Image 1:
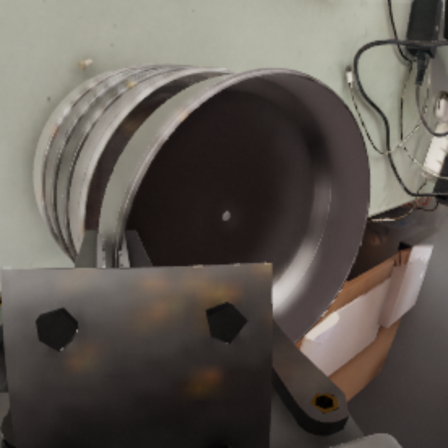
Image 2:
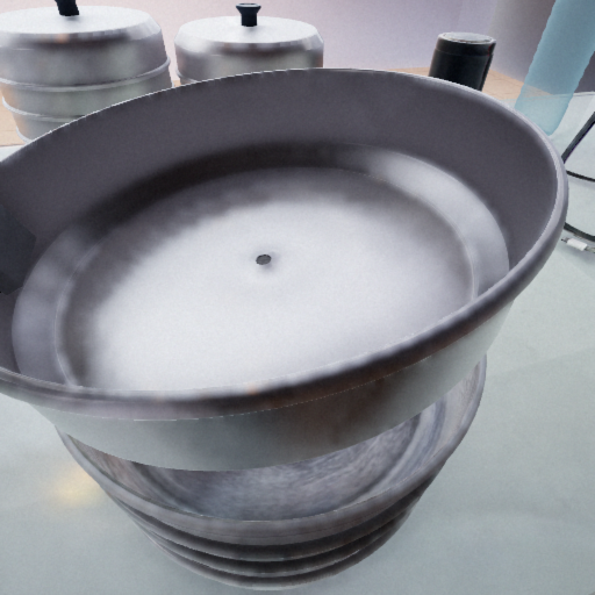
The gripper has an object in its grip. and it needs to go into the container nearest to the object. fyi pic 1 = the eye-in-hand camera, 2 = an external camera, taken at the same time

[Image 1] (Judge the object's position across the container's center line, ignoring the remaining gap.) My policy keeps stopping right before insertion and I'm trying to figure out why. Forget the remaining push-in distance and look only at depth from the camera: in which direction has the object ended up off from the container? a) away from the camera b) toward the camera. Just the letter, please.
b

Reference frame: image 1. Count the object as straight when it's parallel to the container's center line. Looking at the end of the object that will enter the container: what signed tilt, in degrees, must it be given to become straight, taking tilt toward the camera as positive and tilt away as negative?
7°
